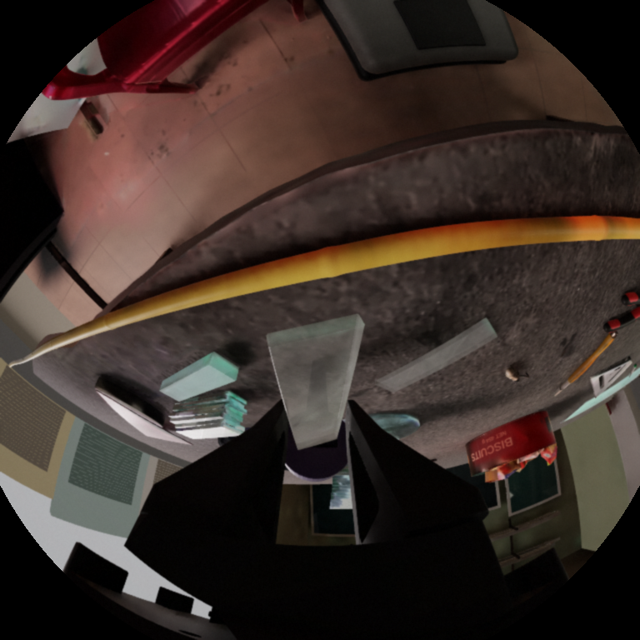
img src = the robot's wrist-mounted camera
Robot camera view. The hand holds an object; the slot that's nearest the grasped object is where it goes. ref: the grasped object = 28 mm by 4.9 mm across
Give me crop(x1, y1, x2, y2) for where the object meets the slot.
crop(280, 370, 380, 470)
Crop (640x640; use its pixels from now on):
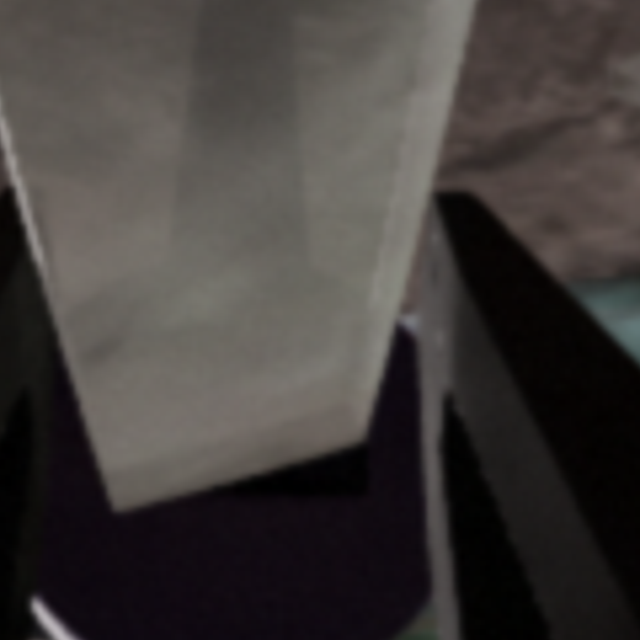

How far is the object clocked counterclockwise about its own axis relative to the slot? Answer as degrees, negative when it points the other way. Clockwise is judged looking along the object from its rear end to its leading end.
+18

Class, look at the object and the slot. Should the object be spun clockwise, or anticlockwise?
clockwise

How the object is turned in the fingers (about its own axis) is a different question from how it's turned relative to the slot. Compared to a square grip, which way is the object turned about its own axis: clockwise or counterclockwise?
counterclockwise

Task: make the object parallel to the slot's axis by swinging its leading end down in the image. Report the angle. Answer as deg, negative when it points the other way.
0

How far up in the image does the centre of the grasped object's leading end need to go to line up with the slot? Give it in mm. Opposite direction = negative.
-0.2
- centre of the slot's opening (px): (233, 466)
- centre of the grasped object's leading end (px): (234, 459)
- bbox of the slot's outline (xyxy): [96, 433, 368, 496]
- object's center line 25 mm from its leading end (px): (234, 392)
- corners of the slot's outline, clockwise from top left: (100, 433), (367, 443), (368, 496), (96, 486)
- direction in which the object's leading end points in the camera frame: [-0.01, 0.68, 0.73]

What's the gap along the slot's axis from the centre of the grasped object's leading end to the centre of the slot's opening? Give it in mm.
Hard to tell when looking along the axis: probably 0 to 13 mm. A side view would settle it.
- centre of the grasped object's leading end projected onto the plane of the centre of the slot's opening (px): (233, 464)
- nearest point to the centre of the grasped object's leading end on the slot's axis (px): (235, 461)
